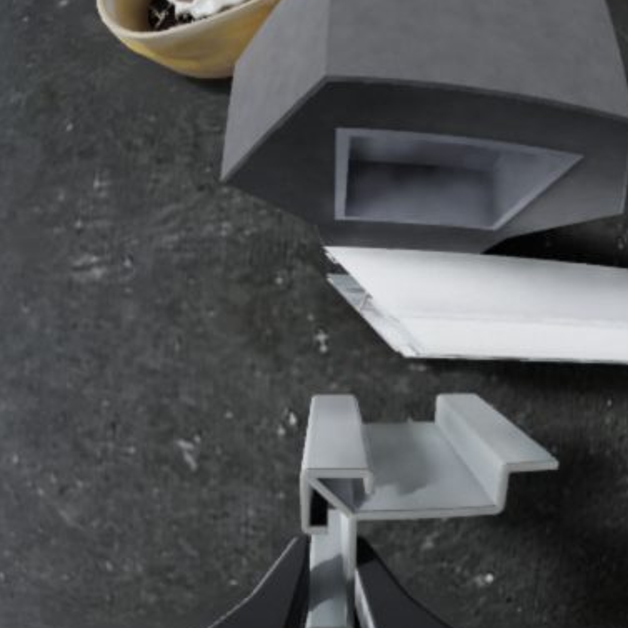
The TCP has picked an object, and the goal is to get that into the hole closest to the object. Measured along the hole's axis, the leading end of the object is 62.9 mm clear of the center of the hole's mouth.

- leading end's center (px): [411, 422]

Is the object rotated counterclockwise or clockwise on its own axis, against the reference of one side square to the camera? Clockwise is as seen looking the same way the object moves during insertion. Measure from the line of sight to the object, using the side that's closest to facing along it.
clockwise
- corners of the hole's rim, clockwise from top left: [349, 135], [566, 159], [491, 226], [344, 216]
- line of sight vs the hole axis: 69 deg

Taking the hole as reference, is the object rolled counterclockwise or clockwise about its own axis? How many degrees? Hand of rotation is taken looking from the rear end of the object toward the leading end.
clockwise, 1 deg
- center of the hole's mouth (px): [437, 190]

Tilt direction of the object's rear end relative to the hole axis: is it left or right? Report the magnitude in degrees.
0 deg

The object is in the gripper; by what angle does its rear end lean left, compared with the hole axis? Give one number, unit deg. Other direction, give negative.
0

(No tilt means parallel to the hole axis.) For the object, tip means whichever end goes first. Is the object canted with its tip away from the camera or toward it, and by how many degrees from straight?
Tip toward the camera, 10°
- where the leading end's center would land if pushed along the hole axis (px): [416, 164]
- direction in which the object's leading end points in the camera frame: [0.00, -0.99, -0.16]

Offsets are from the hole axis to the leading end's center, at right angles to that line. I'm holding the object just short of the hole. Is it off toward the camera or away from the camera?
It's off toward the camera.
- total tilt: 10 deg
